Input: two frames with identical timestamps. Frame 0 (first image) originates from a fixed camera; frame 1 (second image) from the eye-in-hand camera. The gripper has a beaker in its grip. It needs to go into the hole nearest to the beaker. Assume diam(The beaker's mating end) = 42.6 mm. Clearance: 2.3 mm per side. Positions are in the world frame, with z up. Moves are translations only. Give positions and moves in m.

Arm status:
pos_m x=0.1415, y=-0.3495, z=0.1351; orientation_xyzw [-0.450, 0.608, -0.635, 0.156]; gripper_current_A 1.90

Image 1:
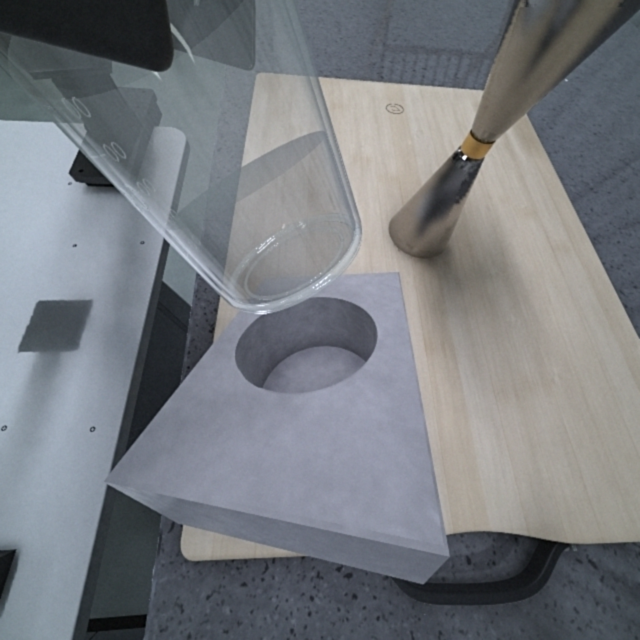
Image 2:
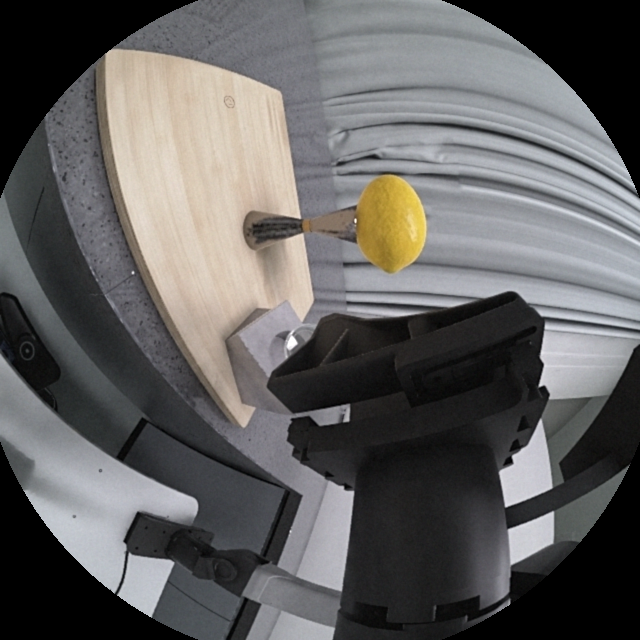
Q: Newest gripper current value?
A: 1.90 A

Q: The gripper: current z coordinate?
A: 0.1351

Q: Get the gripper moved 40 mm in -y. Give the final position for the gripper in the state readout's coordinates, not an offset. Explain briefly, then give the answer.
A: Now at x=0.1415, y=-0.3495, z=0.1351
Move by x=0.0000, y=-0.0400, z=0.0000
x: 0.1415 + 0.0000 = 0.1415
y: -0.3495 - 0.0400 = -0.3895
z: 0.1351 + 0.0000 = 0.1351
So: x=0.1415, y=-0.3895, z=0.1351
